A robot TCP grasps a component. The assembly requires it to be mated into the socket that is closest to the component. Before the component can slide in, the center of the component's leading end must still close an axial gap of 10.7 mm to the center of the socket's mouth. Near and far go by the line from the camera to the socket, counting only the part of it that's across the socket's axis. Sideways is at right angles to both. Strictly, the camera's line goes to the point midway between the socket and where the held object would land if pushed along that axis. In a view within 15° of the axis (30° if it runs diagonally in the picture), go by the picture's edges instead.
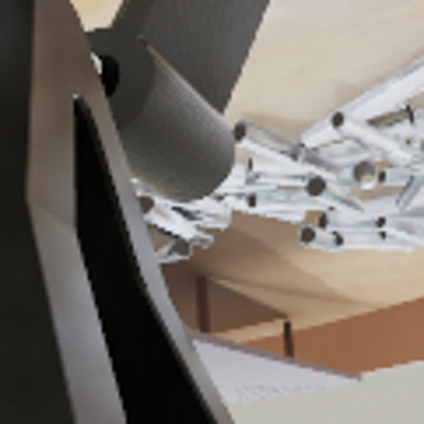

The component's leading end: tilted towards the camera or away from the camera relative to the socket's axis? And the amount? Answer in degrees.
Unclear from this view: somewhere between 4° towards and 25° away. A closer look or another angle would help.
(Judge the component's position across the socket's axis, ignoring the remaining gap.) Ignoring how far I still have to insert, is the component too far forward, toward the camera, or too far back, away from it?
It's too far forward.
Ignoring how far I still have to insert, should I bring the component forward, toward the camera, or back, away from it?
I should bring it back.
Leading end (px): [82, 73]
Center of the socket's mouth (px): [97, 80]
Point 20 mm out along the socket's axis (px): [30, 25]
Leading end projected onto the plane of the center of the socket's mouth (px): [115, 100]
